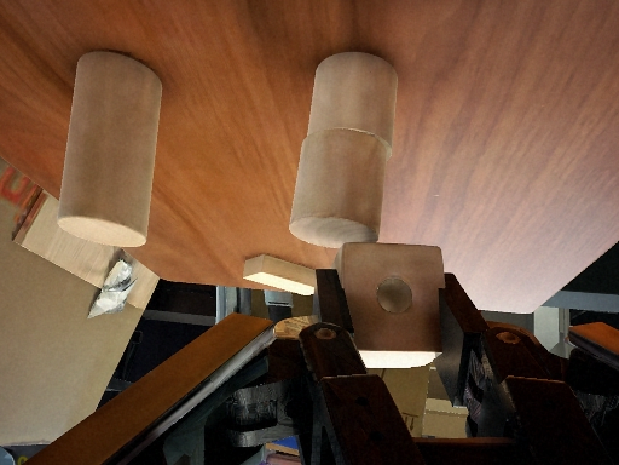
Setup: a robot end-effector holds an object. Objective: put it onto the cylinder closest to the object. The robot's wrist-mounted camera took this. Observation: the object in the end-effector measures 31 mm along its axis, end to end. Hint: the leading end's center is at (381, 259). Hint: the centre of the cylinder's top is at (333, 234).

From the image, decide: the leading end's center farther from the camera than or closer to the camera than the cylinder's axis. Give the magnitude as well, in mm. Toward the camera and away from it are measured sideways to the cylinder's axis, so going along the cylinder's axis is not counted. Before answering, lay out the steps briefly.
Leading end at (381, 259), cylinder at (333, 234)
Gap along the axis ≈ 7.7 mm
Pushed straight on, it lands at (383, 235)
Its miss has a component of 4.0 px closer to the camera
Scale that way ≈ 1.07 px/mm
Offset = 4.0 / 1.07 = 3.7 mm
Final answer: 3.7 mm closer
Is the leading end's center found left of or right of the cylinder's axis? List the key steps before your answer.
Leading end at (381, 259), cylinder at (333, 234)
Gap along the axis ≈ 7.7 mm
Pushed straight on, it lands at (383, 235)
Its miss has a component of 49.2 px right
Scale that way ≈ 3.21 px/mm
Offset = 49.2 / 3.21 = 15.3 mm
Final answer: right
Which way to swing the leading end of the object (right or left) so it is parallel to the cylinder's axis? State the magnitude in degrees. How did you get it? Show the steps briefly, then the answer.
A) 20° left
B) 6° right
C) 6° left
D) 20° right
Leading end at (381, 259)
30 mm back along its center line: (384, 359)
If it were straight, that would be at (372, 358)
The difference has a component of 11.4 px right
At about 3.53 px/mm, that's 11.4 / 3.53 = 3.2 mm
Its tail end leans asin(3.2 / 30) = 6° that way, so its leading end points left
Final answer: B
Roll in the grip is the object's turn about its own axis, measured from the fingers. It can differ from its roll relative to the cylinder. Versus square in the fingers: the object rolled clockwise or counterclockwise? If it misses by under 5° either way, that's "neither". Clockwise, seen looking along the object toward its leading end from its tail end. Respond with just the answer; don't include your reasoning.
neither
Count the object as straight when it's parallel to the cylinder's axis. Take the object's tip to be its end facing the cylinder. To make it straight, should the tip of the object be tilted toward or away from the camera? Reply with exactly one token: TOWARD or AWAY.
TOWARD
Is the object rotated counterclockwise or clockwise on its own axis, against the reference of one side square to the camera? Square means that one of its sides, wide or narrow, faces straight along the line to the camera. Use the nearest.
clockwise
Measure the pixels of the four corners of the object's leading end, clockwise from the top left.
(341, 240), (442, 245), (414, 275), (327, 271)
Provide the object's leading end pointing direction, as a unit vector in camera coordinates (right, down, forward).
[0.01, -0.93, 0.37]
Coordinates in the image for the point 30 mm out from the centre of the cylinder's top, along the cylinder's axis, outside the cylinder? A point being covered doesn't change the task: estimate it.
(323, 328)
